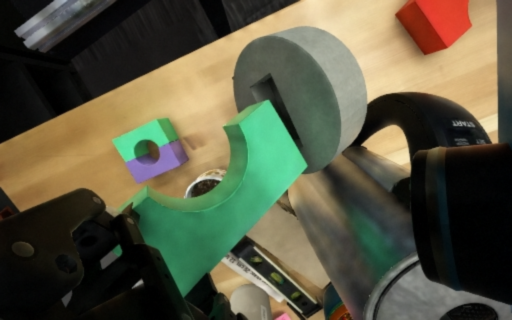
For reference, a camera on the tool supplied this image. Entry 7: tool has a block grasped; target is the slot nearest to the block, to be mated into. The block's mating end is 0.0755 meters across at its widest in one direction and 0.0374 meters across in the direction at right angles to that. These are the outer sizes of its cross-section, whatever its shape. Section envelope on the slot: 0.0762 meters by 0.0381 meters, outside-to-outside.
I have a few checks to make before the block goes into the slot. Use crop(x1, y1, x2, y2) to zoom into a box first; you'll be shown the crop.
crop(80, 10, 370, 300)
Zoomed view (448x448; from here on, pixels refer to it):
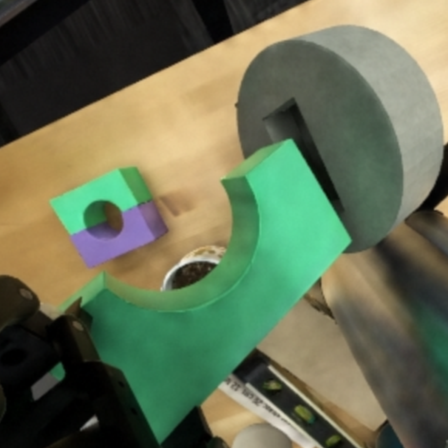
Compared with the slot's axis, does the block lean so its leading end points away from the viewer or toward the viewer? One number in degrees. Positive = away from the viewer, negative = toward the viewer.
-6
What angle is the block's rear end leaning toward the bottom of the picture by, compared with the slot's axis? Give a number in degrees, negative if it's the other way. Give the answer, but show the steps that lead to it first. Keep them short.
Leading end at (306, 194)
50 mm back along its center line: (250, 245)
If it were straight, that would be at (245, 233)
The difference has a component of 13.9 px toward the bottom of the picture
At about 1.74 px/mm, that's 13.9 / 1.74 = 8.0 mm
Its rear end leans asin(8.0 / 50) = 9° that way, so its leading end points toward the top of the picture
Final answer: 9
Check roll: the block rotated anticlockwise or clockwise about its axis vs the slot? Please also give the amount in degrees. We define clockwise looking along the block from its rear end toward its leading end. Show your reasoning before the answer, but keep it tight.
Across its leading end, its midline runs from (275, 142) to (333, 238)
Matched to the slot, that would run from (272, 143) to (336, 238)
So it's rolled about 5° clockwise
Final answer: Clockwise, 5°
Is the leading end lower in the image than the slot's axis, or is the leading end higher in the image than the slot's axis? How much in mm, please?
Lower, 18.0 mm
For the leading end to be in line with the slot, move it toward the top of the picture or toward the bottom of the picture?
Up
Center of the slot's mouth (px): (302, 163)
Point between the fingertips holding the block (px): (127, 355)
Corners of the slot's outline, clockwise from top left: (261, 119), (293, 95), (345, 211), (308, 217)
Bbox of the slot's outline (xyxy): [261, 95, 345, 217]
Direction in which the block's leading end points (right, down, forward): [0.69, -0.64, 0.34]
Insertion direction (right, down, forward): [0.74, -0.50, 0.46]
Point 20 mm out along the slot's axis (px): (280, 176)
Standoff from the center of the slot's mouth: 11.4 mm
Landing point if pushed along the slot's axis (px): (318, 186)
